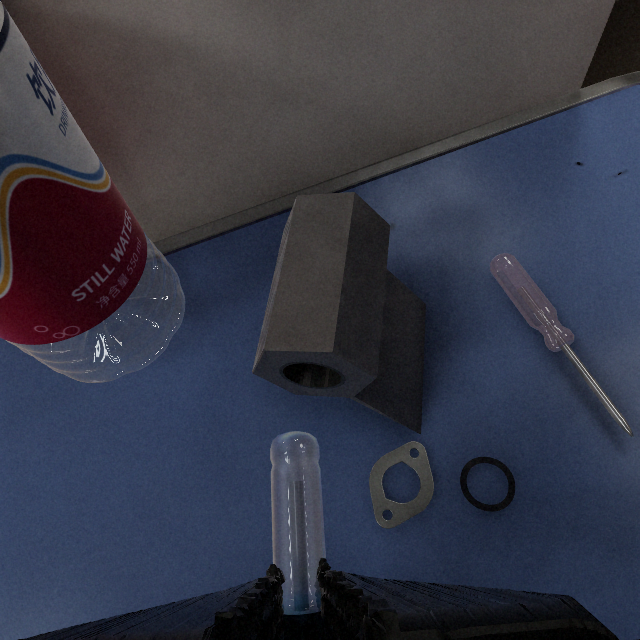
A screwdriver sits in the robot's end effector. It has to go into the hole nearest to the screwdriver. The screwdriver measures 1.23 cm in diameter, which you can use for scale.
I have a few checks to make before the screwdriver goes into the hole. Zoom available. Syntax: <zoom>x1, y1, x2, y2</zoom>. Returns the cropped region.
<zoom>120, 270, 470, 620</zoom>
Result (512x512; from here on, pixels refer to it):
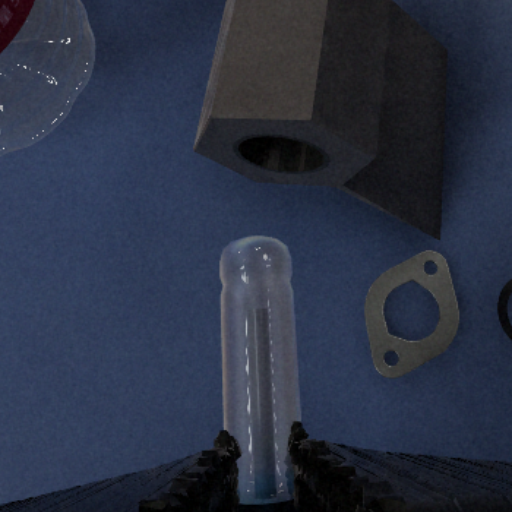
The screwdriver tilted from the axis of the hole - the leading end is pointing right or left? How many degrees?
left, 12°
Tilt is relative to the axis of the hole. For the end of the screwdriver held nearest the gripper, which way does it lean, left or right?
right
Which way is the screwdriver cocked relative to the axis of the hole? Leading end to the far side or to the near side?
near side
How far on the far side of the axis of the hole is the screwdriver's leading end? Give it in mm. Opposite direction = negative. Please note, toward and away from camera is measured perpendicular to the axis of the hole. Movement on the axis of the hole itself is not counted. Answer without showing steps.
-7.6
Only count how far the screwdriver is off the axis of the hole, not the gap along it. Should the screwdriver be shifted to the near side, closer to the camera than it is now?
No
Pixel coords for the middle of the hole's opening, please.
(281,155)
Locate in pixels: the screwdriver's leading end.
(254,236)
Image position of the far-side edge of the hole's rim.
(278,170)
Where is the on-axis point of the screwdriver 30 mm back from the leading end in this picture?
(263,429)
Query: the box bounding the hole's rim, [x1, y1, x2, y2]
[238, 136, 324, 171]
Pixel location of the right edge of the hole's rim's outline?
(324,162)
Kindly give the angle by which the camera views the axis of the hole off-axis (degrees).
68°
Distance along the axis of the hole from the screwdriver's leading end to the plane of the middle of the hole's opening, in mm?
18.9 mm
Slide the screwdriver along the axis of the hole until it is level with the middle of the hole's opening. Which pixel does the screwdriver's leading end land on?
(271,137)
